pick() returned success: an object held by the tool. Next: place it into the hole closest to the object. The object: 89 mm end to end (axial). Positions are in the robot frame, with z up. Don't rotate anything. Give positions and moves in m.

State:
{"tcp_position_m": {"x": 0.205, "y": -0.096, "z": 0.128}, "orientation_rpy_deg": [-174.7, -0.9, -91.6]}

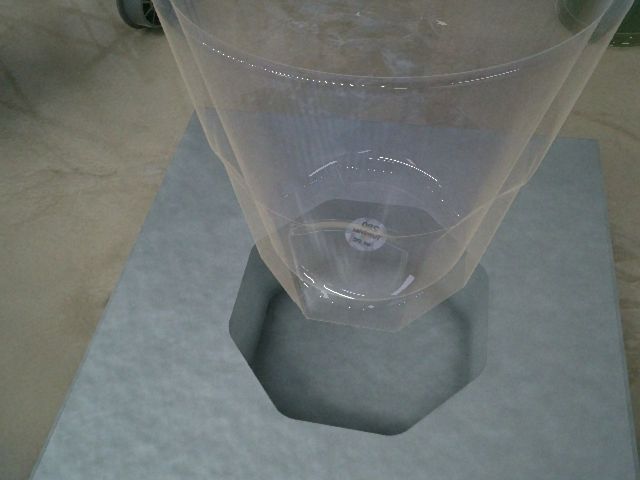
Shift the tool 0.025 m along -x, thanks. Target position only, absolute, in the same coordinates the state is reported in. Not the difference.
{"x": 0.180, "y": -0.096, "z": 0.128}
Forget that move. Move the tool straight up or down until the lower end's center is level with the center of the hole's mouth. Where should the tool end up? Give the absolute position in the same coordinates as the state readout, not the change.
{"x": 0.205, "y": -0.096, "z": 0.125}
